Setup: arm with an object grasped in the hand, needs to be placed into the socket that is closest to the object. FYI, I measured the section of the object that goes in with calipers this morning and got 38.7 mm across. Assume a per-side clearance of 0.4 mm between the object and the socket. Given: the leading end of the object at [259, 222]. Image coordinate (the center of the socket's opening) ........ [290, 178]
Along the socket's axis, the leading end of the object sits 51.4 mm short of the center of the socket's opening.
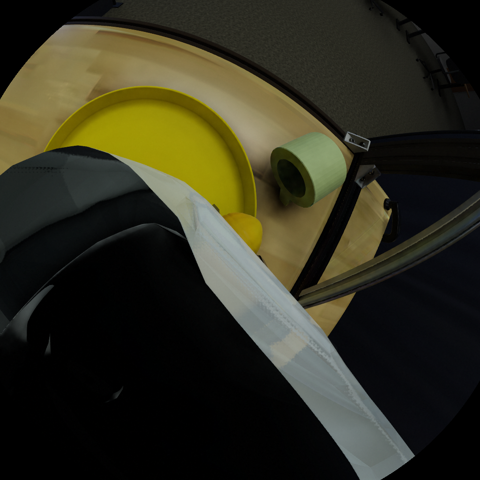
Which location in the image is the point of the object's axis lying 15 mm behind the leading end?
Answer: [242, 233]
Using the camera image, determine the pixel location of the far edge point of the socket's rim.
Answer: [283, 184]
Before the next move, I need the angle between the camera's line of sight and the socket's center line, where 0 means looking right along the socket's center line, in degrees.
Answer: 61°
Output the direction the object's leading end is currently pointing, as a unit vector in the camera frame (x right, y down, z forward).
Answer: [0.82, -0.55, 0.15]
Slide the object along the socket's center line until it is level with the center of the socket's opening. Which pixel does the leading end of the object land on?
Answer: [309, 190]
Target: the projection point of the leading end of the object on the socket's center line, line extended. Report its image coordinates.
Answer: [243, 206]
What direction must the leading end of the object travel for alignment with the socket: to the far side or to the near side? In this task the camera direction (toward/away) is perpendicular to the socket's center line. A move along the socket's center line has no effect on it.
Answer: Far side
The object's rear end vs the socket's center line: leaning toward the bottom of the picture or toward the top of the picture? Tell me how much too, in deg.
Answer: Down, 1°
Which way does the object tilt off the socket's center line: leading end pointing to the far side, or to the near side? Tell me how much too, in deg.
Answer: Far side, 3°
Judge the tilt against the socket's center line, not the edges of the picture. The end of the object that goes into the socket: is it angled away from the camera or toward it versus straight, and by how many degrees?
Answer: Away from the camera, 3°
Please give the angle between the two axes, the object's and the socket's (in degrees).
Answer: 3°
